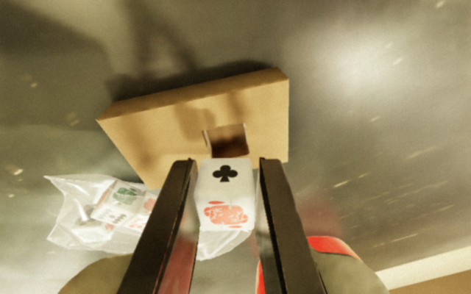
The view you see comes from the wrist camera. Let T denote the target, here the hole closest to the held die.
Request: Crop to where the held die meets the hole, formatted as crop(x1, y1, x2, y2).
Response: crop(160, 80, 320, 240)
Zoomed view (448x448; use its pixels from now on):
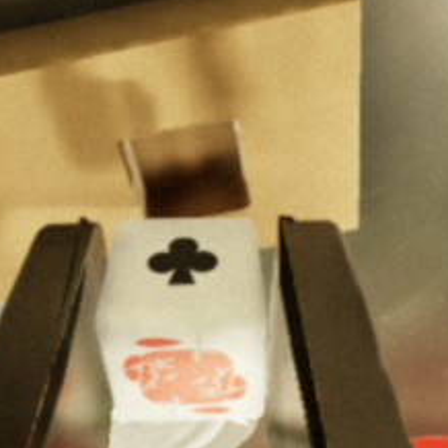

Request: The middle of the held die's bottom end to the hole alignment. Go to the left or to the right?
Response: right

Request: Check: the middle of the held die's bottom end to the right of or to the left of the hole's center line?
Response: left

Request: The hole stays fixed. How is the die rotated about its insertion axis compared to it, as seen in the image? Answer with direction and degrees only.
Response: clockwise 8 degrees

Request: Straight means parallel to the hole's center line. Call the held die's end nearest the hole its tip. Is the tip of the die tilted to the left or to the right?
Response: The tip is tilted to the right.

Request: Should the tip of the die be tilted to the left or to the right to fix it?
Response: The tip should be tilted to the left.

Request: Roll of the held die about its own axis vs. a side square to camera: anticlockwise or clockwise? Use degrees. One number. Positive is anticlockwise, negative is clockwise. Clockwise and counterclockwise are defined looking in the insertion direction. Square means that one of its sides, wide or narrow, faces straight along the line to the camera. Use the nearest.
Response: +6

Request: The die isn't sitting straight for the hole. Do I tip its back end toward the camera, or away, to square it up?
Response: Away
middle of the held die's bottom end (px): [189, 265]
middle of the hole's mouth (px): [188, 176]
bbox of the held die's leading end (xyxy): [115, 210, 254, 313]
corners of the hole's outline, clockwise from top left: [114, 140], [236, 114], [252, 207], [146, 229]
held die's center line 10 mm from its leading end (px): [186, 330]
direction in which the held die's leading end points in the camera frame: [0.00, -0.56, 0.83]
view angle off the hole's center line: 37 deg
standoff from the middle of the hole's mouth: 17.7 mm
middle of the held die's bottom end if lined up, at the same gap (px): [199, 262]
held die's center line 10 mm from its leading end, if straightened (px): [197, 334]
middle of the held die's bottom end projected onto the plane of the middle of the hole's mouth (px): [180, 178]
